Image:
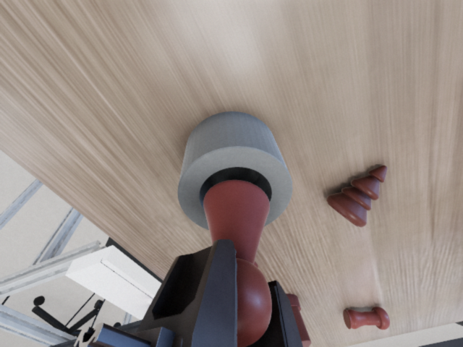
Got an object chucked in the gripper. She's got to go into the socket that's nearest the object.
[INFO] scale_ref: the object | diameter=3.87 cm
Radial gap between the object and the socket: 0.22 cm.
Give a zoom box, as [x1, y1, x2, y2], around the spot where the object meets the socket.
[170, 120, 310, 260]
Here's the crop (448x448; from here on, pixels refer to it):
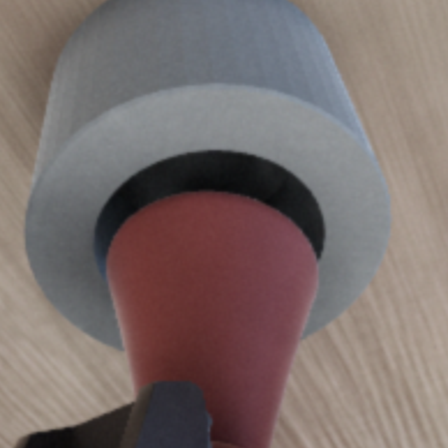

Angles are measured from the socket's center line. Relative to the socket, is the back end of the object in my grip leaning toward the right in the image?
No

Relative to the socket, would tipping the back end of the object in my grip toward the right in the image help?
Yes

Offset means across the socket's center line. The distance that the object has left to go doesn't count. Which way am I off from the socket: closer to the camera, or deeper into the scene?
Deeper into the scene.

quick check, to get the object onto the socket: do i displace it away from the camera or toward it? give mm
toward the camera, 2.4 mm

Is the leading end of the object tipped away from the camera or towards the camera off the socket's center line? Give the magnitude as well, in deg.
towards, 1°
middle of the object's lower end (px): (212, 266)
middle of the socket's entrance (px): (209, 245)
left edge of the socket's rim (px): (94, 257)
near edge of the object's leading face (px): (203, 186)
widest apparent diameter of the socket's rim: 232 px
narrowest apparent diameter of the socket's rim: 174 px
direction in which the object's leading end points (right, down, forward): [0.07, -0.61, 0.79]
